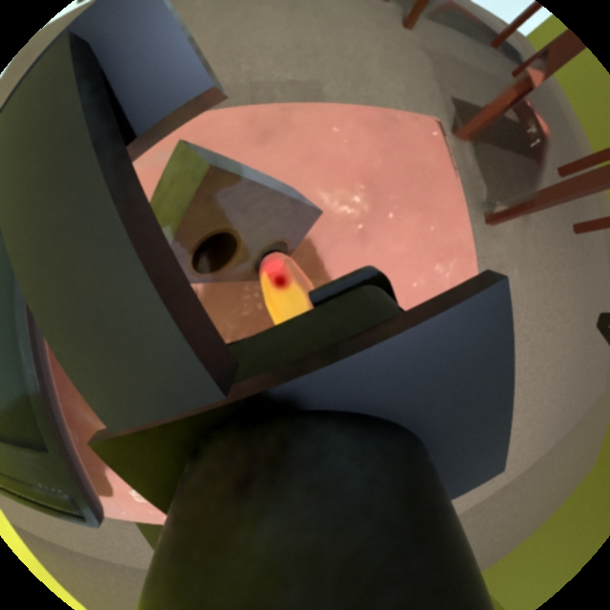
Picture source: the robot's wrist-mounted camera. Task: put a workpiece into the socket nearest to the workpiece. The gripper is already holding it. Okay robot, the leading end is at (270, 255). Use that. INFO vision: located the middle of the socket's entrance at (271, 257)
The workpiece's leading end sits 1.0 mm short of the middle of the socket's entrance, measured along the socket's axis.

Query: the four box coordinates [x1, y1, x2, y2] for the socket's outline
[254, 241, 287, 273]
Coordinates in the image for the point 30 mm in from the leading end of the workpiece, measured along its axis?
(292, 301)
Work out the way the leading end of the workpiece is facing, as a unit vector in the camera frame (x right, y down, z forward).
[-0.43, -0.88, 0.18]
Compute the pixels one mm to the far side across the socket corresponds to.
0.8
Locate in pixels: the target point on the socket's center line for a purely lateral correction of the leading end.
(272, 258)
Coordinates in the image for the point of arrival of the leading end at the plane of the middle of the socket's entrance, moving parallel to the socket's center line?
(269, 254)
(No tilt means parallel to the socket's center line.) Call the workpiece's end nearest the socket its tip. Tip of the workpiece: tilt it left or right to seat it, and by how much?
Left by 16°
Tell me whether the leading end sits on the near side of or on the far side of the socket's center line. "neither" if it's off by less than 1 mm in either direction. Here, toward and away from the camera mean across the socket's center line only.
Near side
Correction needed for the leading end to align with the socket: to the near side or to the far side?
Far side
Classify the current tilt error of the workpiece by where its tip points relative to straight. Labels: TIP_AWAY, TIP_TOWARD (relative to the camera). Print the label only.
TIP_TOWARD
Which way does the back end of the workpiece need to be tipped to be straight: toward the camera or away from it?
The back end needs to be tipped toward the camera.
